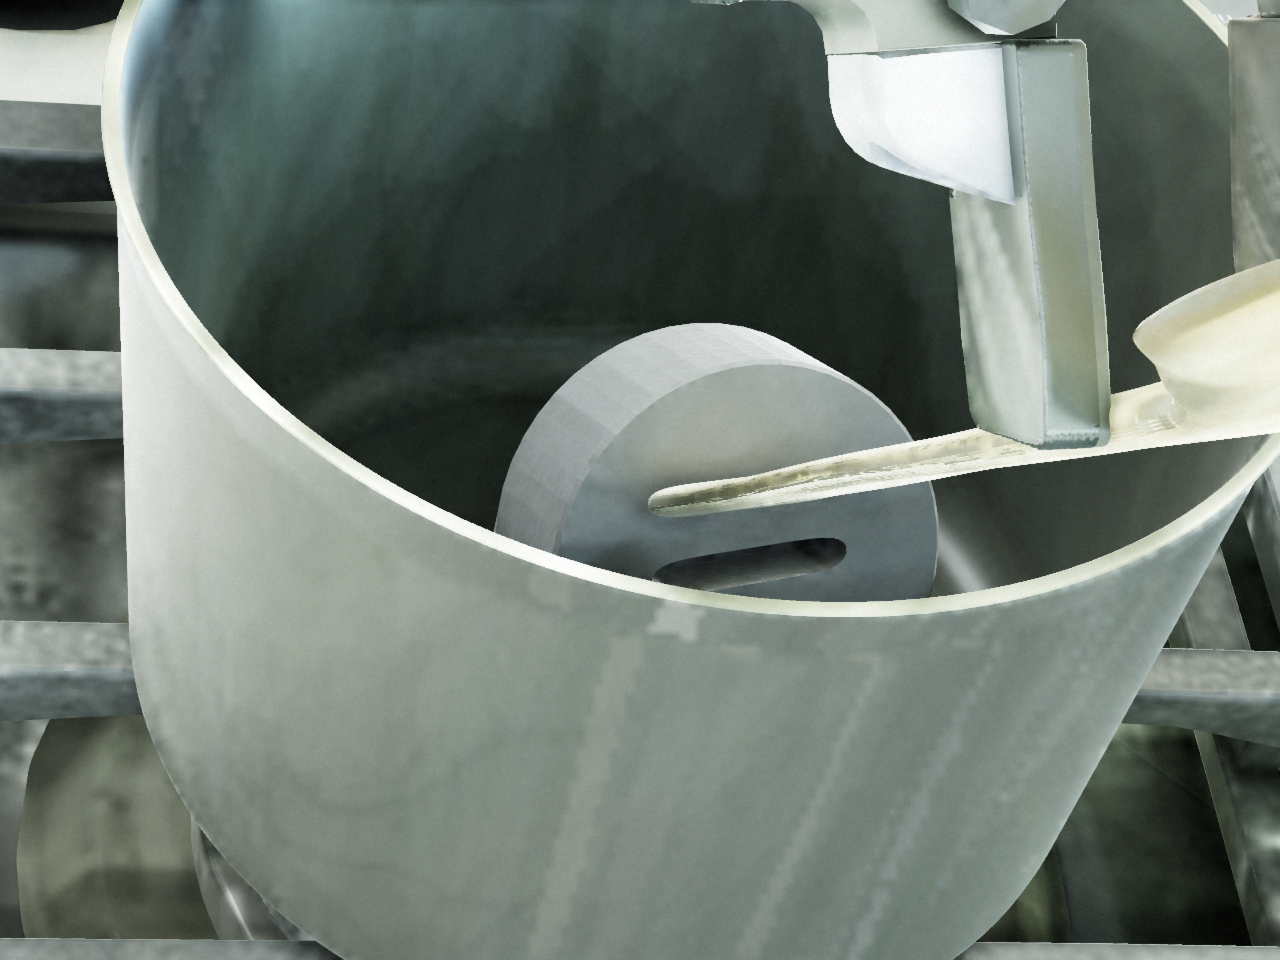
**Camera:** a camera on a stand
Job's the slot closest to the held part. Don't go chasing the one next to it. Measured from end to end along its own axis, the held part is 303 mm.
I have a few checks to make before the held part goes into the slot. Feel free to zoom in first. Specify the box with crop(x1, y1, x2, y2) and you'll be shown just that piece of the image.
crop(520, 250, 1230, 960)
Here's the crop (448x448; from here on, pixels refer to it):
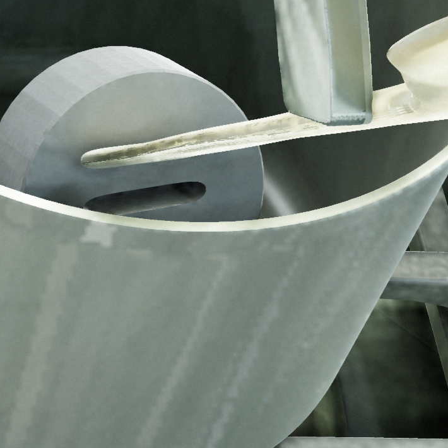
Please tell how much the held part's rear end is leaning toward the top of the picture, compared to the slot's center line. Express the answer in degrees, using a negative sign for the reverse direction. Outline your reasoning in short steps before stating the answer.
Leading end at (140, 153)
50 mm back along its center line: (207, 136)
If it were straight, that would be at (239, 220)
The difference has a component of 83.2 px toward the top of the picture
At about 4.82 px/mm, that's 83.2 / 4.82 = 17.3 mm
Its rear end leans asin(17.3 / 50) = 20° that way, so its leading end points toward the bottom of the picture
So: 20
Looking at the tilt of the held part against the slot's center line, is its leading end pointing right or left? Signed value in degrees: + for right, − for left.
7
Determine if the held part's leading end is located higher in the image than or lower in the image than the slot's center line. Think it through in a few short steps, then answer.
Leading end at (140, 153), slot at (144, 199)
Gap along the axis ≈ 3.4 mm
Pushed straight in, it lands at (134, 149)
Its miss has a component of 51.2 px toward the top of the picture
Scale that way ≈ 4.34 px/mm
Offset = 51.2 / 4.34 = 11.8 mm
So: Higher
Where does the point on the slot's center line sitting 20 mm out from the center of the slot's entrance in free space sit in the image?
(182, 226)
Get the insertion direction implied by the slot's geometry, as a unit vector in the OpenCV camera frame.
[-0.37, -0.26, 0.89]
